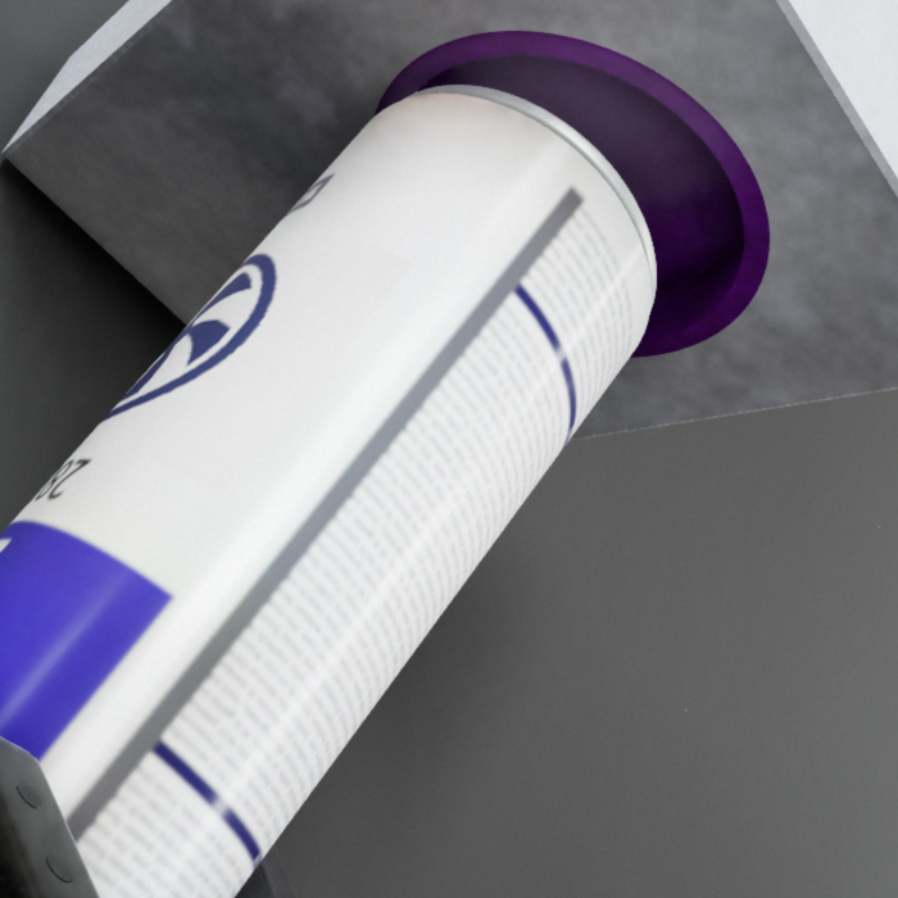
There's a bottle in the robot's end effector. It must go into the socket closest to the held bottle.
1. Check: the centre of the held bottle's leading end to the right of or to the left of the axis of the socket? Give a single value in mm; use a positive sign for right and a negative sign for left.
-6.2

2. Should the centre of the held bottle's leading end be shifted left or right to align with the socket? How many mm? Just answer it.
Right, 6.2 mm

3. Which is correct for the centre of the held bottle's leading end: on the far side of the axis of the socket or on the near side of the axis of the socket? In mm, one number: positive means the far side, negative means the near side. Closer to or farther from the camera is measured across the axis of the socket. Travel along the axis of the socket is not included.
4.7

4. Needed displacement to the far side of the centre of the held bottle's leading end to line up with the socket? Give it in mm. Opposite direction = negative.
-4.7

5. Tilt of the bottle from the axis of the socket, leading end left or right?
Right

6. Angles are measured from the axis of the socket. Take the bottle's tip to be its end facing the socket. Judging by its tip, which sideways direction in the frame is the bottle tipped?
Right

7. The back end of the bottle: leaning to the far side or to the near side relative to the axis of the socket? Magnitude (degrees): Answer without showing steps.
Near side, 2.2 degrees

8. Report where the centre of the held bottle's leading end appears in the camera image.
(503, 236)

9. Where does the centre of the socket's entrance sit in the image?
(556, 215)

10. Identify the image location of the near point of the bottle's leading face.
(566, 119)

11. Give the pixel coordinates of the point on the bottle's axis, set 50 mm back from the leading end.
(341, 438)

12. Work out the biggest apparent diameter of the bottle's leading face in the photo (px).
335 px

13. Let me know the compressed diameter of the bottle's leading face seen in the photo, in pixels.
229 px

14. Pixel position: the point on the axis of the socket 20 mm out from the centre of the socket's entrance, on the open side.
(507, 305)

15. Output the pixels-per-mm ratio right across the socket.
5.8

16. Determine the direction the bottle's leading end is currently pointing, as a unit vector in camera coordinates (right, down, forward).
[0.59, -0.76, 0.28]

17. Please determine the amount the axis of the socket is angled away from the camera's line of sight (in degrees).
50.7 degrees

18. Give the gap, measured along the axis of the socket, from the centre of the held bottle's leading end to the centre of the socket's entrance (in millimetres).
5.0 mm

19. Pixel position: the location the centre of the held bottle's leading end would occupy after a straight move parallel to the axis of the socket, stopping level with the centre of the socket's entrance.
(516, 214)

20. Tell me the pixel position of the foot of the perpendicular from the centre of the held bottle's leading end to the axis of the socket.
(544, 237)
